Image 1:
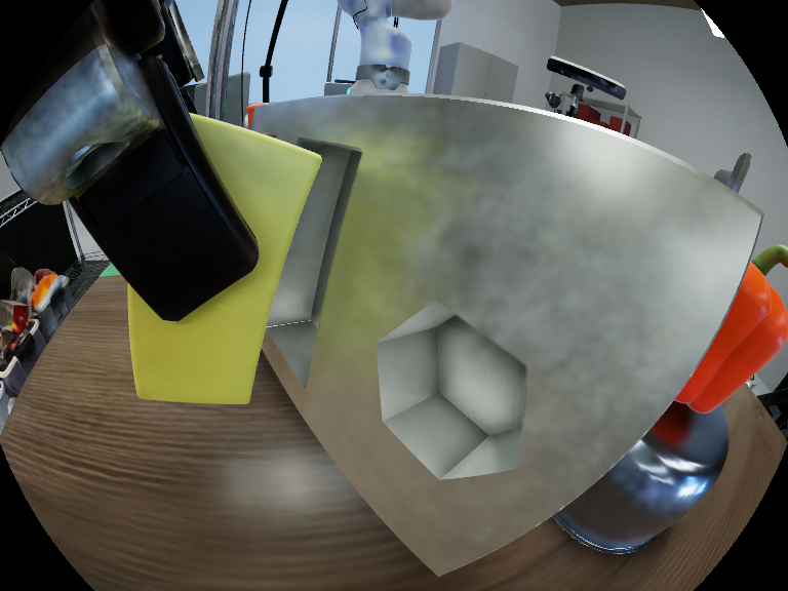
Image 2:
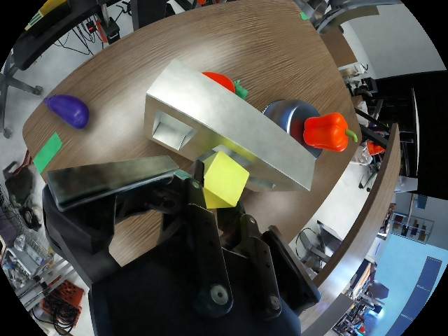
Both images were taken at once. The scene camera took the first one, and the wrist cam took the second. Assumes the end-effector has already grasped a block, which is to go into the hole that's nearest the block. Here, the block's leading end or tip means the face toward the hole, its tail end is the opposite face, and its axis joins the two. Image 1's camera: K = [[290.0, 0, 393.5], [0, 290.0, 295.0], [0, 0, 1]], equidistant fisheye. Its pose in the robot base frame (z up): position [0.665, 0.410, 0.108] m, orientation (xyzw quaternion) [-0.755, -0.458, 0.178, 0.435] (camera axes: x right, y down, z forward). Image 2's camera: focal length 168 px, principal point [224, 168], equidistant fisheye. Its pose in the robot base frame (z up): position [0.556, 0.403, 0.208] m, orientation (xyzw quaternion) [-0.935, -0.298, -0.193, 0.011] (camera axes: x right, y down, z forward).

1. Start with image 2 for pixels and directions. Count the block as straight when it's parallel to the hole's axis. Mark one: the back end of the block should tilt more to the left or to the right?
right

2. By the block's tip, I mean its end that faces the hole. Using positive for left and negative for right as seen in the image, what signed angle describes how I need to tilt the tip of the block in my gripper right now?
6°

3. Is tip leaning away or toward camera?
away

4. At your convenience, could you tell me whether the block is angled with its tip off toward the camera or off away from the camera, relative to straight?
Away

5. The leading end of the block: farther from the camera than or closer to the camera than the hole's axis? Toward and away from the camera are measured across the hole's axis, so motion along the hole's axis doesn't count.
farther

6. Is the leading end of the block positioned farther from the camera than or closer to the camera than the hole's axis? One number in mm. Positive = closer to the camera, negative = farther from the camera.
-2.3

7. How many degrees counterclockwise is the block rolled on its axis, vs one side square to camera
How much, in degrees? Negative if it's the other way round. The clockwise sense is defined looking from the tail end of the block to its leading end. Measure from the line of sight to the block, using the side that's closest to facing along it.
-18
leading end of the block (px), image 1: [262, 273]
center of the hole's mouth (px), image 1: [296, 262]
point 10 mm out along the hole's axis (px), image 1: [258, 264]
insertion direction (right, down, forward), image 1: [0.71, -0.09, 0.70]
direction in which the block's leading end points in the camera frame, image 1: [0.75, 0.12, 0.64]
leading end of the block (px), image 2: [216, 170]
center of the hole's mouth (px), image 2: [220, 160]
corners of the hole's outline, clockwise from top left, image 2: [194, 158], [221, 143], [255, 163], [220, 171]
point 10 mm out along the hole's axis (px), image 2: [216, 171]
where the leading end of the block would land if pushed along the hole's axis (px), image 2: [219, 161]
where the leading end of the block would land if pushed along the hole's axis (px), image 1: [295, 271]
